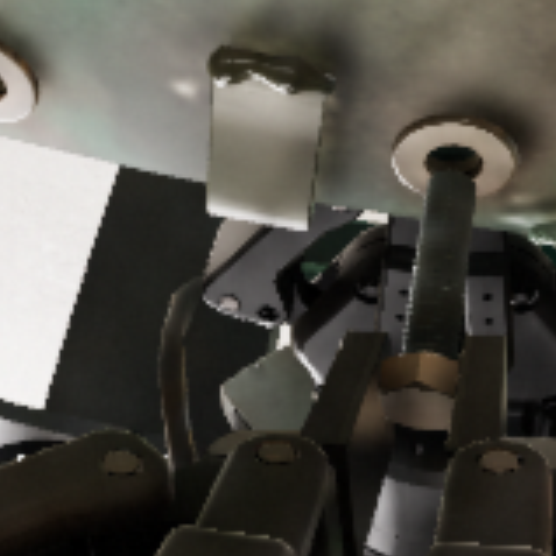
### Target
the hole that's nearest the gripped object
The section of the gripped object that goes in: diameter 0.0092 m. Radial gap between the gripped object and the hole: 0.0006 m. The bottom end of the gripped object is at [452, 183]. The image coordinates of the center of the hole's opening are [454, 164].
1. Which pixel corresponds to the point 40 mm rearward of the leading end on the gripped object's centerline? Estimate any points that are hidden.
[426, 375]

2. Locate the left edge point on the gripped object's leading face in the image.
[427, 180]

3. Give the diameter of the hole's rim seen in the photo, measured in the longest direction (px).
60 px

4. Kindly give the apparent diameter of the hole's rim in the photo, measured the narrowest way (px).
38 px

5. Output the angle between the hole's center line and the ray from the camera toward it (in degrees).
49°

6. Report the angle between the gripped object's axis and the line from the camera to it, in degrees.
50°

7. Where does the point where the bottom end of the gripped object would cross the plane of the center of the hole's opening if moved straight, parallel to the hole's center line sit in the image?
[453, 158]

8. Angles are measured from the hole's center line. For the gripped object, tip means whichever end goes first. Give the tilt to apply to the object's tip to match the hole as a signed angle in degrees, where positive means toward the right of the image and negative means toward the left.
-3°

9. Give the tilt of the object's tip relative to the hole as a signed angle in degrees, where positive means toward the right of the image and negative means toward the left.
+3°

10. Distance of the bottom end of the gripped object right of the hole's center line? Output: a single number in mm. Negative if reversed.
-0.1

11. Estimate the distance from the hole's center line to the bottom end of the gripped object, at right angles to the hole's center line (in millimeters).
1.6 mm
